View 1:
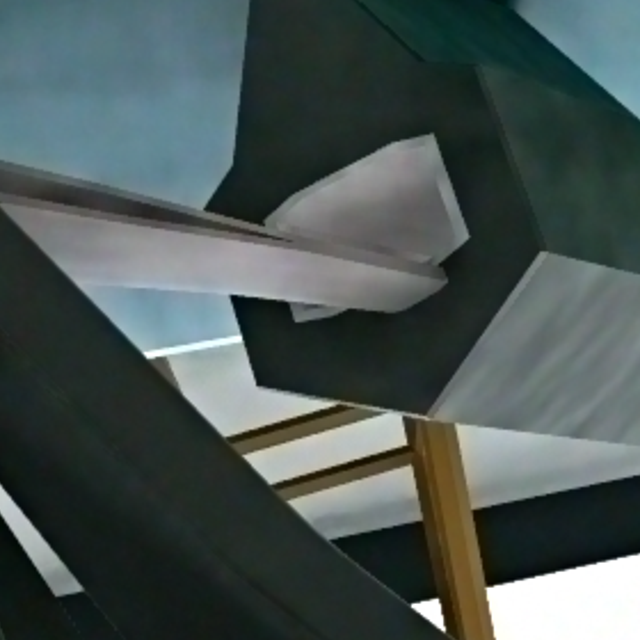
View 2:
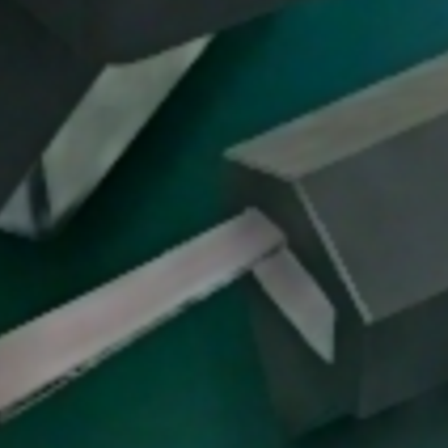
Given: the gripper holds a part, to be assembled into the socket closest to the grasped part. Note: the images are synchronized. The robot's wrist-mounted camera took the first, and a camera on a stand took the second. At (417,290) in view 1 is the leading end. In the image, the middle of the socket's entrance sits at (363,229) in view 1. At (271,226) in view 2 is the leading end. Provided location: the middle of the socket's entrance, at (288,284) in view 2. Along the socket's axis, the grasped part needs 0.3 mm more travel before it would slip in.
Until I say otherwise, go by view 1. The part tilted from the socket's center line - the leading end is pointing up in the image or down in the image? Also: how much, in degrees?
Up, 1 degree
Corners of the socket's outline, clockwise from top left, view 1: (273,213), (421,137), (458,245), (306,319)
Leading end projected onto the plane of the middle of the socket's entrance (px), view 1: (420,290)
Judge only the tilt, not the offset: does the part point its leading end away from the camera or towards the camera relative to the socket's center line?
Towards
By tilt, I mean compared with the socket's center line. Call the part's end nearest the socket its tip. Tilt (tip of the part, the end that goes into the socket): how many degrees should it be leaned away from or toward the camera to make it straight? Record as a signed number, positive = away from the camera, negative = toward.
5°
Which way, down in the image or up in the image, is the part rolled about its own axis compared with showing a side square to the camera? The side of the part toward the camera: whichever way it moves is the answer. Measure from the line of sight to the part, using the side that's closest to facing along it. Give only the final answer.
Up
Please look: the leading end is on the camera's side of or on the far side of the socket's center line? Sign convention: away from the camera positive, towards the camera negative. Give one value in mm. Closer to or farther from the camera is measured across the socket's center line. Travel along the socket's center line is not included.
-5.7
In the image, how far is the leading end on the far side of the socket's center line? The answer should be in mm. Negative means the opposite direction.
-5.7
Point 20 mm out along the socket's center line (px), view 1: (207,193)
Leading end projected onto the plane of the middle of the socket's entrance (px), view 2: (274,225)
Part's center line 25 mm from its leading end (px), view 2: (47,352)
